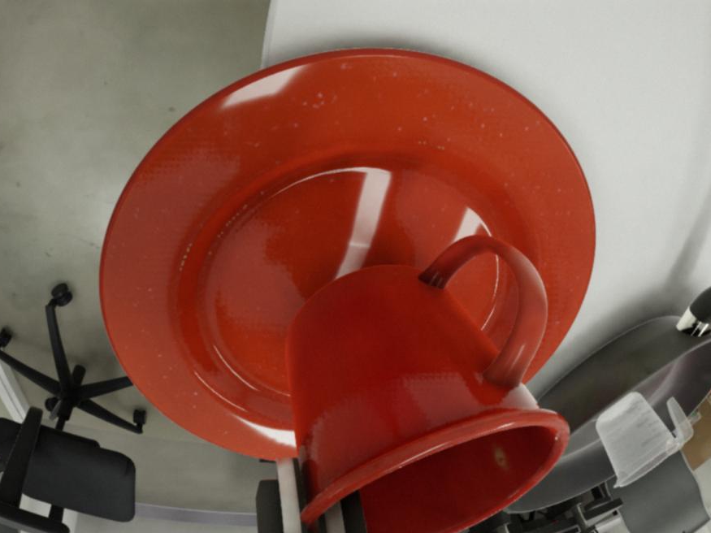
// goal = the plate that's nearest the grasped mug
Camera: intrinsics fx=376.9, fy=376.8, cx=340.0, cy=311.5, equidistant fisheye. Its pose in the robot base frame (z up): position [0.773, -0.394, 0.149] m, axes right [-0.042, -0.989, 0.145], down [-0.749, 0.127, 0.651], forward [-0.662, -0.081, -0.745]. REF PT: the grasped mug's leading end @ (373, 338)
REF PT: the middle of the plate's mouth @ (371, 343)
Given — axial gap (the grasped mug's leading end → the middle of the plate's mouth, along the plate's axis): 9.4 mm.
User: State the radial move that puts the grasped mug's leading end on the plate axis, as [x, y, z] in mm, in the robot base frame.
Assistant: [-12.6, -1.3, 0.0]
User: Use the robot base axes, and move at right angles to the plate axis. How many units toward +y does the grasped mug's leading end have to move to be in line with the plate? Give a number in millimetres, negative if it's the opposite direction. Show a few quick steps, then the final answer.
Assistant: Move to the right ≈ -1.4 mm, along [0.21, -0.98, 0.00]
Move away from the viewer ≈ 12.6 mm, along [-0.98, -0.21, 0.00]
y: -1.4 × -0.98 + 12.6 × -0.21 = -1.3 mm
Answer: -1.3
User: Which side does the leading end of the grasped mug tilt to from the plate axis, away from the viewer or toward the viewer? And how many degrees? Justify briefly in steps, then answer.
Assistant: Leading end at (373, 338)
50 mm back along its center line: (411, 429)
If it were straight, that would be at (401, 435)
The difference has a component of 1.8 px toward the viewer
At about 1.28 px/mm, that's 1.8 / 1.28 = 1.4 mm
Its back end leans asin(1.4 / 50) = 2° that way, so its leading end points away from the viewer
Answer: 2° away
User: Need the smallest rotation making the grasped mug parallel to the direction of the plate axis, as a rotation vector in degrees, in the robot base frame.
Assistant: [-4, -3, 0]
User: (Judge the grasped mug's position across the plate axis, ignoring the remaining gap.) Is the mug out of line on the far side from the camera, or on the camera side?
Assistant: On the camera side, 12.6 mm.
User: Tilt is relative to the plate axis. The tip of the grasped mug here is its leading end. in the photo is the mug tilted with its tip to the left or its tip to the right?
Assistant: left
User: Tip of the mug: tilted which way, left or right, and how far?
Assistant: 5° to the left
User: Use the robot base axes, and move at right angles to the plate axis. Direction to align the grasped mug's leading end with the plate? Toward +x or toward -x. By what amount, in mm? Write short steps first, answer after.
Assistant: Move to the right ≈ -1.4 mm, along [0.21, -0.98, 0.00]
Move away from the viewer ≈ 12.6 mm, along [-0.98, -0.21, 0.00]
x: -1.4 × 0.21 + 12.6 × -0.98 = -12.6 mm
Answer: 12.6 mm -x
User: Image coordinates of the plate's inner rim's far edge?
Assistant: (402, 450)
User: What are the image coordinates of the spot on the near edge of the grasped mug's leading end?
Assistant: (353, 269)
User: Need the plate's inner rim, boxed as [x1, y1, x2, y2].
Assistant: [109, 63, 589, 461]
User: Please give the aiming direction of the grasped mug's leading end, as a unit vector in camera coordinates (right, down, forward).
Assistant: [-0.22, -0.61, 0.77]
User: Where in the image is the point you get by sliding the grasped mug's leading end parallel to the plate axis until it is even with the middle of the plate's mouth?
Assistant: (369, 324)
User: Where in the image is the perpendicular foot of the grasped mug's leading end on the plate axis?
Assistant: (375, 357)
